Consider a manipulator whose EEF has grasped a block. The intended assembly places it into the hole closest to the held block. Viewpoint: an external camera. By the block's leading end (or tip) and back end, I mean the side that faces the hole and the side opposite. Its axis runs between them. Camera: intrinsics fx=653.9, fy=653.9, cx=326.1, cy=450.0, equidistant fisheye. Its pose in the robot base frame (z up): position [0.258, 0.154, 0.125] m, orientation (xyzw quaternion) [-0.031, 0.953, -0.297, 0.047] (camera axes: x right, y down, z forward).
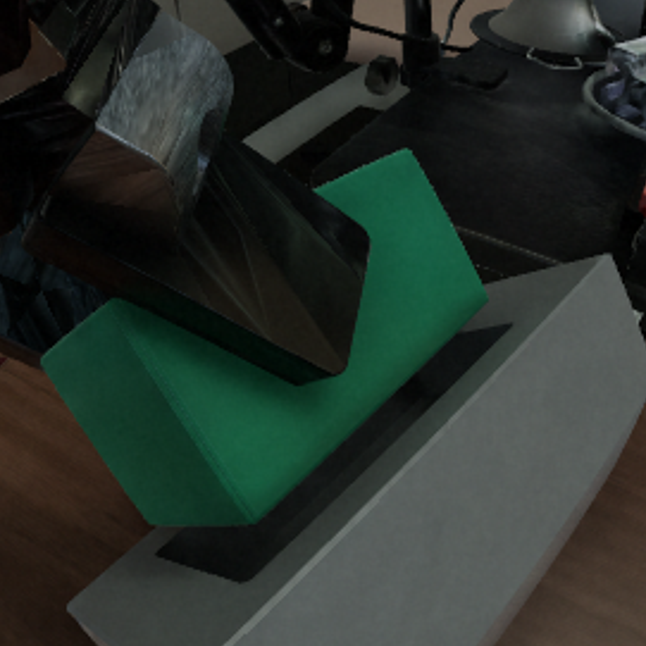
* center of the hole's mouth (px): [341, 433]
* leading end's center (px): [333, 404]
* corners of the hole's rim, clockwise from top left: [152, 554], [395, 346], [517, 321], [245, 585]
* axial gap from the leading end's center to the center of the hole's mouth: 4.2 mm
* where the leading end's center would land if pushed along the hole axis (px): [346, 427]
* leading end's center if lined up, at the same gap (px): [327, 410]

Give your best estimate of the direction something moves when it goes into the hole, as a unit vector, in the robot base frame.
[-0.48, 0.44, -0.76]

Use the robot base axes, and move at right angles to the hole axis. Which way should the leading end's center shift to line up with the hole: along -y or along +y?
+y

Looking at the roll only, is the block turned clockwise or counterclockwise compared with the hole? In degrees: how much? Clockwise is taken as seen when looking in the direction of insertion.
6 degrees counterclockwise

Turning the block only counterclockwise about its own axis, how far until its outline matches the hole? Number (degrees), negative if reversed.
-6

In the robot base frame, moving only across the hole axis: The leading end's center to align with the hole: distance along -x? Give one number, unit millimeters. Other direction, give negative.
-0.7

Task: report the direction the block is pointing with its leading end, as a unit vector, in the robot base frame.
[-0.48, 0.46, -0.75]

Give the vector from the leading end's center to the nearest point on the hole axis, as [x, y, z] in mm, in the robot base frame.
[0.7, 1.6, 0.4]

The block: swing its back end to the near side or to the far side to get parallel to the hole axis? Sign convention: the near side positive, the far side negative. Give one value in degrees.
1

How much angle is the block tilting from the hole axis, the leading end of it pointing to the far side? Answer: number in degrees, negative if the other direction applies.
-1

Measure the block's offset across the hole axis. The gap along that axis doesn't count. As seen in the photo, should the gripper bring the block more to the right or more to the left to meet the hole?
It should bring it more to the left.
